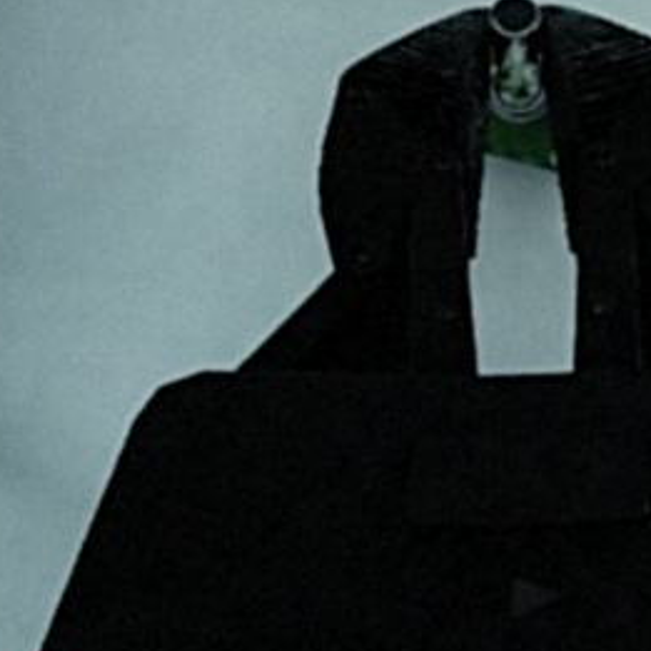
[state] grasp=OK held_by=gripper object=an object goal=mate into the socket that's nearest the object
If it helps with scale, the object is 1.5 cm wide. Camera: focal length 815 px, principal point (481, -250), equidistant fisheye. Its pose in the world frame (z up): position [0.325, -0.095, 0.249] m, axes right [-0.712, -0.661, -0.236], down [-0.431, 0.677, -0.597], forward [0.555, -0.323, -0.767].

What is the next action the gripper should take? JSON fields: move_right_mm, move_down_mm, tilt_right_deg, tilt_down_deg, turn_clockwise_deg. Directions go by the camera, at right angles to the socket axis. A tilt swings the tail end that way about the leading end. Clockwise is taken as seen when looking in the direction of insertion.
{"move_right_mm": -0.5, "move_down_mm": -3.1, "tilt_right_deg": -11, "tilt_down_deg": 2, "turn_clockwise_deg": 0}
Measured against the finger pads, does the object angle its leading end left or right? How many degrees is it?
0.1 deg right
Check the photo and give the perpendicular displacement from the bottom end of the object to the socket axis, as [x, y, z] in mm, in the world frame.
[2.5, -1.9, 0.0]
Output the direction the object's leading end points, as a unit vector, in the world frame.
[0.11, 0.15, -0.98]
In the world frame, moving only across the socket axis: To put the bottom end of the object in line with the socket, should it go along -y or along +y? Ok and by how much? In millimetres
1.9 mm -y
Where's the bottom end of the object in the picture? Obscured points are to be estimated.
(518, 90)
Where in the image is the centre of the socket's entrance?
(521, 86)
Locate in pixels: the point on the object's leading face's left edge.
(490, 90)
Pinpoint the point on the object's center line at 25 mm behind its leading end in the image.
(516, 62)
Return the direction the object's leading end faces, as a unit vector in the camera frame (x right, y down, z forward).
[0.05, 0.64, 0.77]
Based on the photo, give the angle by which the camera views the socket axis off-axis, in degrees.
17.9
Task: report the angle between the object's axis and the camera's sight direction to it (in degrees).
16.0
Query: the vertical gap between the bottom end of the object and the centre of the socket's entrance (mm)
7.8
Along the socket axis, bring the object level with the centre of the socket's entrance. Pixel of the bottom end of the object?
(523, 96)
